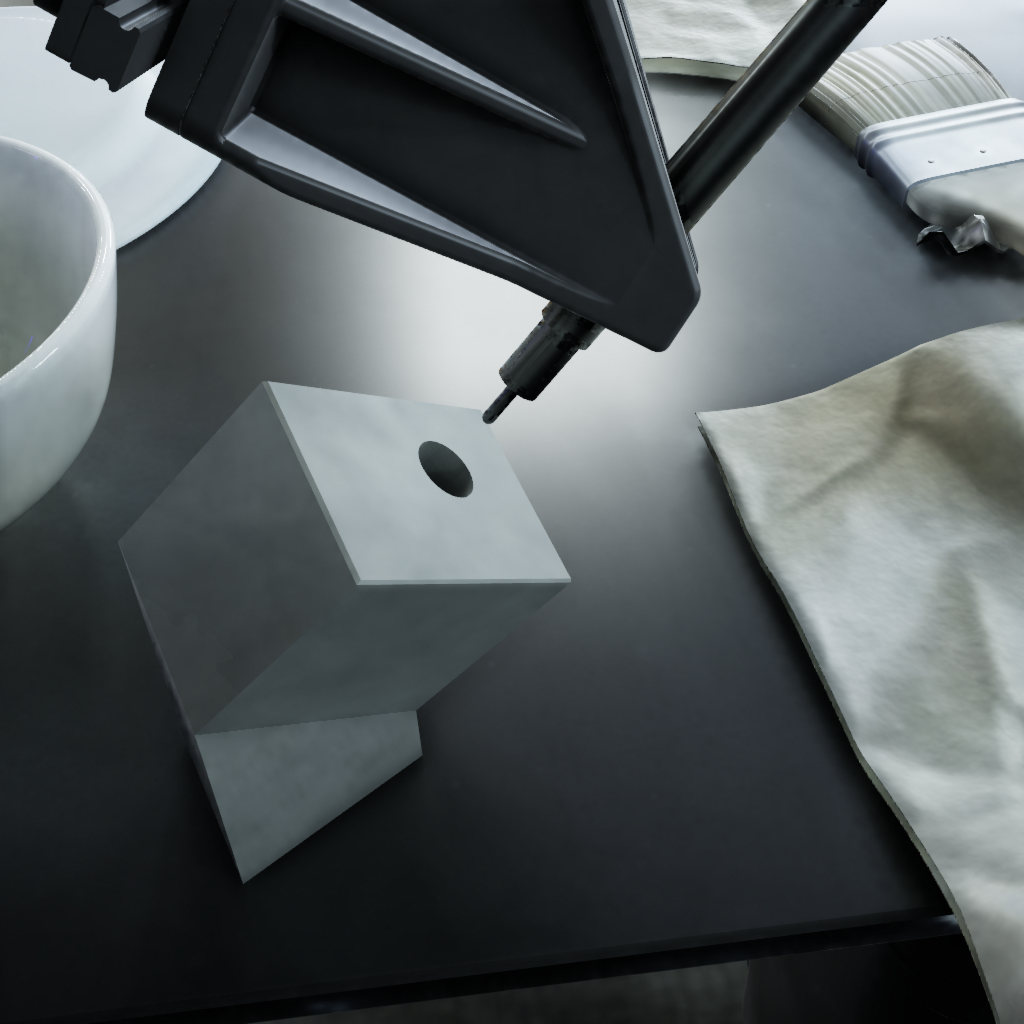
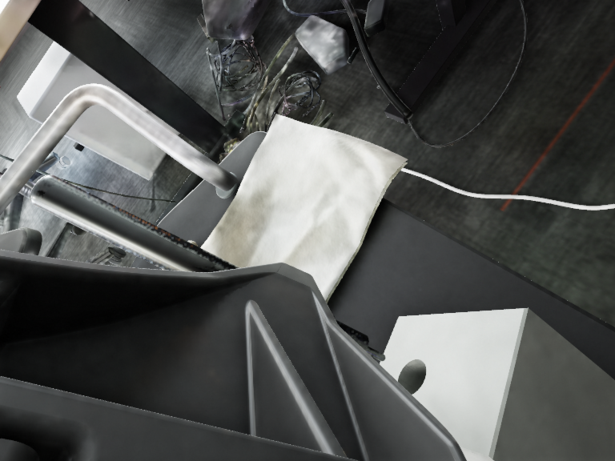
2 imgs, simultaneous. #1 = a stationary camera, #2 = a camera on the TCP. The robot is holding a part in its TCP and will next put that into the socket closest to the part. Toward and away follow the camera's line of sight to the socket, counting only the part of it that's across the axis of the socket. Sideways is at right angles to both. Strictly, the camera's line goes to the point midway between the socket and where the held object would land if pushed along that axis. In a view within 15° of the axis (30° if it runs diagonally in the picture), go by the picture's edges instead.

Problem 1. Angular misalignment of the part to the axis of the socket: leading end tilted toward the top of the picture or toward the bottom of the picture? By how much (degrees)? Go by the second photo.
8 degrees up

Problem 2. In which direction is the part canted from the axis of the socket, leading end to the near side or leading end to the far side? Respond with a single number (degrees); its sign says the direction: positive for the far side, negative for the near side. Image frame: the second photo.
0

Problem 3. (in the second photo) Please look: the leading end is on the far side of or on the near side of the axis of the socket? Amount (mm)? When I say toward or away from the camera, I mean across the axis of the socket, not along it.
2 mm to the near side

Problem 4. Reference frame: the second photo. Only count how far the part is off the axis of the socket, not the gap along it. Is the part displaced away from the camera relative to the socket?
No
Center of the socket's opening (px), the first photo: (446, 469)
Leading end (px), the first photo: (484, 422)
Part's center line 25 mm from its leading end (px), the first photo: (575, 316)
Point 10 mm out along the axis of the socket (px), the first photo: (482, 435)
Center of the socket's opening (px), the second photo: (411, 376)
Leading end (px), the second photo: (384, 358)
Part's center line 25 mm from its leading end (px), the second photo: (317, 325)
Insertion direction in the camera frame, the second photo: [0.78, 0.59, 0.21]
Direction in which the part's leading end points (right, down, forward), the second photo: [0.85, 0.48, 0.24]
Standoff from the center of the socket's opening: 13 mm
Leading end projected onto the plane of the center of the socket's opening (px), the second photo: (413, 379)
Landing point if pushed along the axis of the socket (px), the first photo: (439, 465)

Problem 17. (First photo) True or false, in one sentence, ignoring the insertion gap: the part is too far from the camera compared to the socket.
False, it is not too far from the camera.

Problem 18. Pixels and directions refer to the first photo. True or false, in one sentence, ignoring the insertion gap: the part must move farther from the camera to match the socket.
True, it must move farther from the camera.

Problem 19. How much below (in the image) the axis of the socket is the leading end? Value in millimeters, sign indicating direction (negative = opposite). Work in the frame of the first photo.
-1

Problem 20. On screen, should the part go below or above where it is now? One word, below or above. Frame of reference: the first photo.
below
